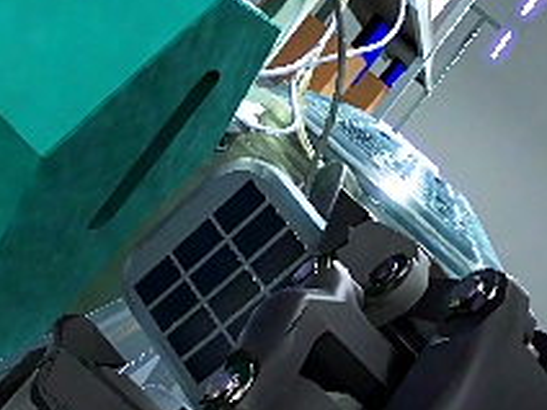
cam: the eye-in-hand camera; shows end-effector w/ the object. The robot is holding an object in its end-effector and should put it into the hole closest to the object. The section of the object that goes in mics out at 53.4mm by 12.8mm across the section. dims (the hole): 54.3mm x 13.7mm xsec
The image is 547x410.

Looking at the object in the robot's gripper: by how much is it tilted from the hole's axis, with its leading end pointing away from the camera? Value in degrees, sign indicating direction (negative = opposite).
12
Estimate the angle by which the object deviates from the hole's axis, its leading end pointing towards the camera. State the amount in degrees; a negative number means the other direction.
-12
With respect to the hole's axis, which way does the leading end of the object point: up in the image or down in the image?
up
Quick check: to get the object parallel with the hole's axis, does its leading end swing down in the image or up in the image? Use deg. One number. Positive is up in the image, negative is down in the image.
-10
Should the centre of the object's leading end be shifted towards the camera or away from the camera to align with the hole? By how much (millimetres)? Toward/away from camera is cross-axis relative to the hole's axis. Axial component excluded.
Unclear from this view: probably between 9.0 mm towards and 1.0 mm away. I'd look again from closer, or from another side.
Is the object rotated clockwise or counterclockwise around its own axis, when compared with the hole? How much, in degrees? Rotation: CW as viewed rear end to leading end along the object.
clockwise, 3 degrees
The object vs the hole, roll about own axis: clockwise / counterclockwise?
clockwise
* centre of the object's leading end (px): (181, 208)
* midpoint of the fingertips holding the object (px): (253, 308)
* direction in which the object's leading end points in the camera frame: [-0.52, -0.71, 0.48]
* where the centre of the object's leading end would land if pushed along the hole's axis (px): (142, 172)
